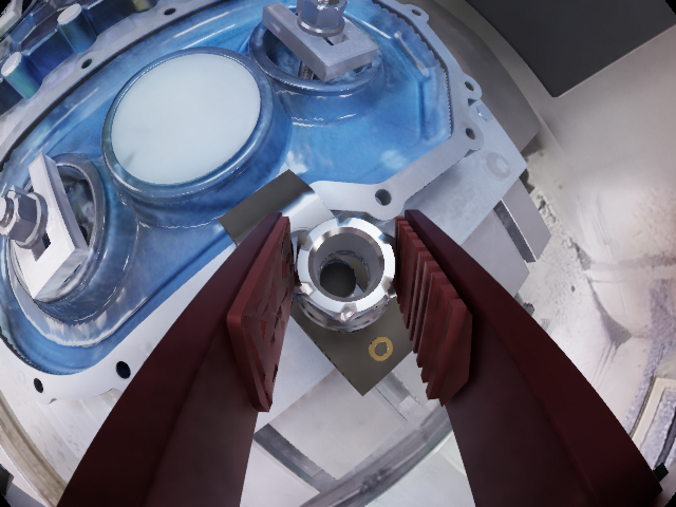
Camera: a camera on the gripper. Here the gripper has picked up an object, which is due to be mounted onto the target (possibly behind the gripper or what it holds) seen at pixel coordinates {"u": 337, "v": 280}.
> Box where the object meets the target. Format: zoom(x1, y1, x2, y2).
zoom(260, 200, 440, 380)
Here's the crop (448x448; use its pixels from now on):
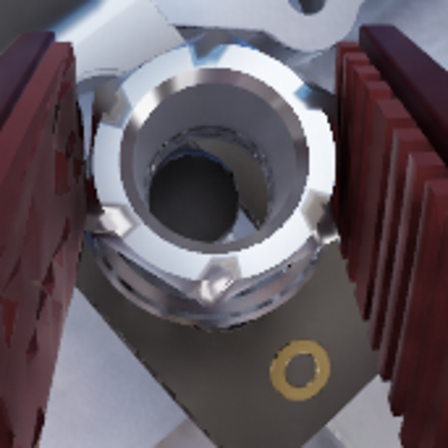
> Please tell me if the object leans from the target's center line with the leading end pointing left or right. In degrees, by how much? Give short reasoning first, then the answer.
Leading end at (208, 198)
20 mm back along its center line: (213, 168)
If it were straight, that would be at (260, 192)
The difference has a component of 45.0 px left
At about 9.76 px/mm, that's 45.0 / 9.76 = 4.6 mm
Its rear end leans asin(4.6 / 20) = 13° that way, so its leading end points right
Answer: 13 degrees right
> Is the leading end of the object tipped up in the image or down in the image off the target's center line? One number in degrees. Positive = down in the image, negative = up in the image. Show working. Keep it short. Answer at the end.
Leading end at (208, 198)
20 mm back along its center line: (213, 168)
If it were straight, that would be at (260, 192)
The difference has a component of 24.1 px up in the image
At about 10.19 px/mm, that's 24.1 / 10.19 = 2.4 mm
Its rear end leans asin(2.4 / 20) = 7° that way, so its leading end points down in the image
Answer: 7
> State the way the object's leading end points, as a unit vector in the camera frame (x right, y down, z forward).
[0.00, 0.23, 0.97]
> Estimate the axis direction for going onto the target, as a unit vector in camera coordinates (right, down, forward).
[-0.23, 0.11, 0.97]
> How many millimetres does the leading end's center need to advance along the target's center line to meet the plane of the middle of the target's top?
Can't tell exactly when looking along the axis: about 0 to 11 mm. A side view would settle it.
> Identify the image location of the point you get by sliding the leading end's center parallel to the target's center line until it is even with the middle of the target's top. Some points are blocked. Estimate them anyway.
(197, 199)
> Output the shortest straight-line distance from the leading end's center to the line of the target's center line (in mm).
0.6
